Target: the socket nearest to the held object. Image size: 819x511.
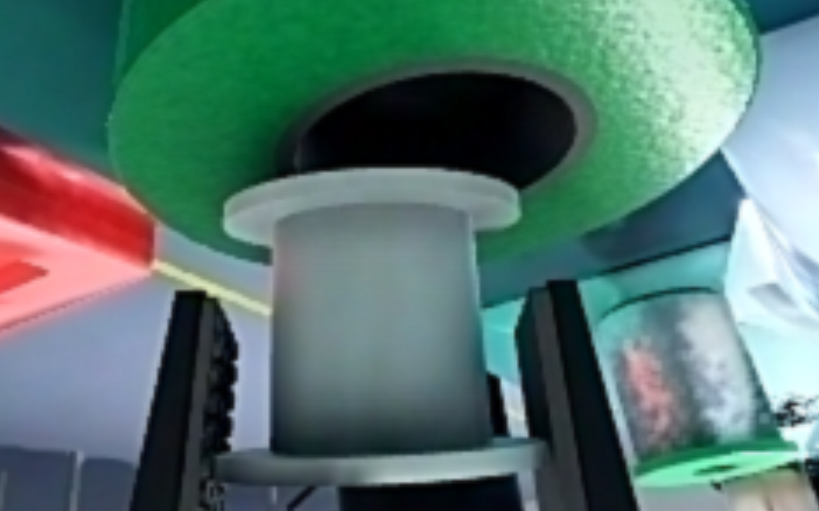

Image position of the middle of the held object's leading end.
(371, 207)
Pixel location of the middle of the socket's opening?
(436, 154)
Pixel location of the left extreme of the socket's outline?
(297, 173)
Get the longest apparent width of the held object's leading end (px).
295
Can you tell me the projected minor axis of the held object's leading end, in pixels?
68
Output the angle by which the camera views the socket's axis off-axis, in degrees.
61
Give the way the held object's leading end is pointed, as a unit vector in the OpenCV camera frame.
[-0.04, -0.91, 0.40]
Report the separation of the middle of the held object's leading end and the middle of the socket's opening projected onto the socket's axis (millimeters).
10.6
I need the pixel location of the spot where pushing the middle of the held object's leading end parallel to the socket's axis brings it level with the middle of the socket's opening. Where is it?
(366, 153)
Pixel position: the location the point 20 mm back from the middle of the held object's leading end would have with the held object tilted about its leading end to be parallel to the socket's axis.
(384, 324)
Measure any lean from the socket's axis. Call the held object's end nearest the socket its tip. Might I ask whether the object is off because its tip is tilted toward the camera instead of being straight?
Yes
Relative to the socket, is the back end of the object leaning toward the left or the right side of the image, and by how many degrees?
Toward the left side, 4 degrees
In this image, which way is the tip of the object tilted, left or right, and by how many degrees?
Right, 4 degrees
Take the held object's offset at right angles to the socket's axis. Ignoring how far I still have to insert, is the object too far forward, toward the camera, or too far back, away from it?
It's too far forward.
